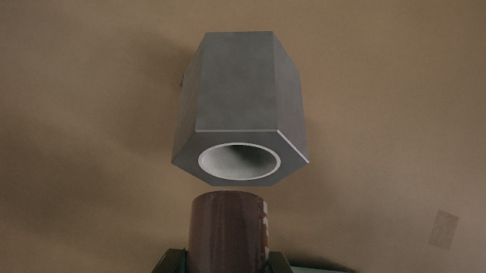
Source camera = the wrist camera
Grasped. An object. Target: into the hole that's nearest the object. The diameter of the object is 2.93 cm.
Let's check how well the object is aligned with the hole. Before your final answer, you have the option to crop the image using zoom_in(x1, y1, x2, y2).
zoom_in(100, 53, 320, 273)
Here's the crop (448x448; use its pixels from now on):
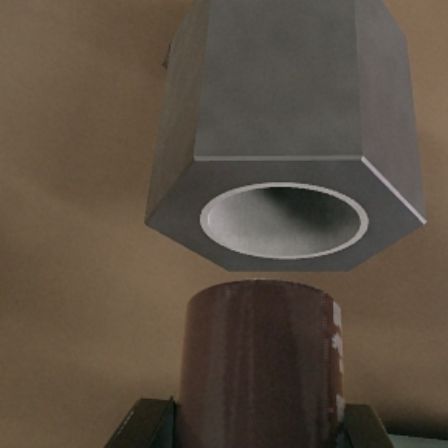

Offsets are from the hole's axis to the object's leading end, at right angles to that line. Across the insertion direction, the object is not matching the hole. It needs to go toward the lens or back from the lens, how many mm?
Back from the lens, 1.7 mm.

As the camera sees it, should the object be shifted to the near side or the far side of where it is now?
the far side

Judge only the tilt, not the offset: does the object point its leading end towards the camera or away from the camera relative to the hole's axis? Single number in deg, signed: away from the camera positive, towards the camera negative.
+1

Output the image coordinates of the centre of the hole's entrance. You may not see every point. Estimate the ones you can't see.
(284, 224)

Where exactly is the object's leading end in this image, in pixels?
(263, 306)

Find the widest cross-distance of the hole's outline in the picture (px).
153 px

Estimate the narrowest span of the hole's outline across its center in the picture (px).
69 px

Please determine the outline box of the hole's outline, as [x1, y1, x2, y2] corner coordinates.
[208, 186, 360, 255]

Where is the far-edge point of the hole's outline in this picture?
(282, 255)

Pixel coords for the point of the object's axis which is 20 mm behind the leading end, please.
(261, 416)

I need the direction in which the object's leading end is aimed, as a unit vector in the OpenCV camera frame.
[0.00, -0.84, 0.54]

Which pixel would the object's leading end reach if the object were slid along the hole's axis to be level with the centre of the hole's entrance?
(266, 220)

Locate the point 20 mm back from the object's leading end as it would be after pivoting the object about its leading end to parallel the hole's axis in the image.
(259, 416)
